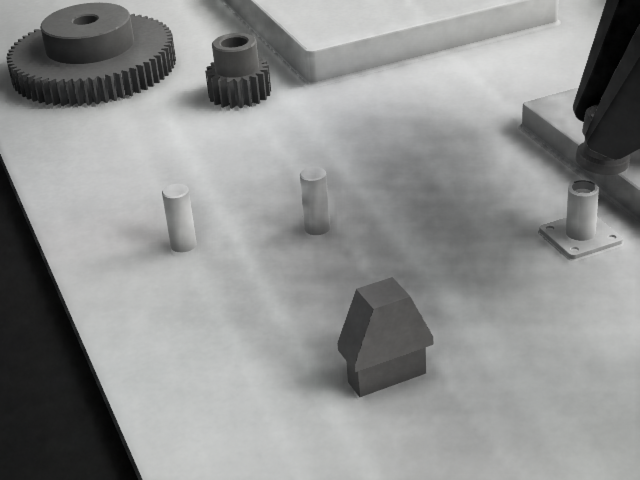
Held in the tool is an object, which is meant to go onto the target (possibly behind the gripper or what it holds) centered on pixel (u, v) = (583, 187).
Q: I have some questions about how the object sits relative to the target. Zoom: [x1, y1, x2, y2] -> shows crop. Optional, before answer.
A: [530, 120, 640, 230]
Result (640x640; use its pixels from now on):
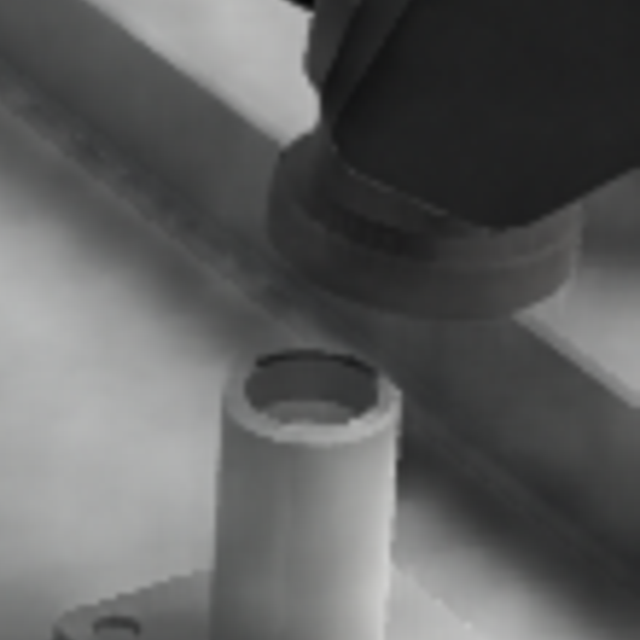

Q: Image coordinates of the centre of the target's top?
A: [311, 392]

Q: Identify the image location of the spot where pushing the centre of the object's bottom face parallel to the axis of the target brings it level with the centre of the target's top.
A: [412, 313]

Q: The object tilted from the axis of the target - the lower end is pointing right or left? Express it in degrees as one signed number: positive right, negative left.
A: -6

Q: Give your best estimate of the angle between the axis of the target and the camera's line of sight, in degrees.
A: 59°

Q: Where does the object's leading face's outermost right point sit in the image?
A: [573, 268]

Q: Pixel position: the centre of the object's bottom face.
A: [417, 247]

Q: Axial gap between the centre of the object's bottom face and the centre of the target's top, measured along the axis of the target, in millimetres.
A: 4 mm

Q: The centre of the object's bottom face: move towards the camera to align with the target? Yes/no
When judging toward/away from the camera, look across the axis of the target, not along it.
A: yes

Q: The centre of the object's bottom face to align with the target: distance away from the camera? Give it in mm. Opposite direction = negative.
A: -8
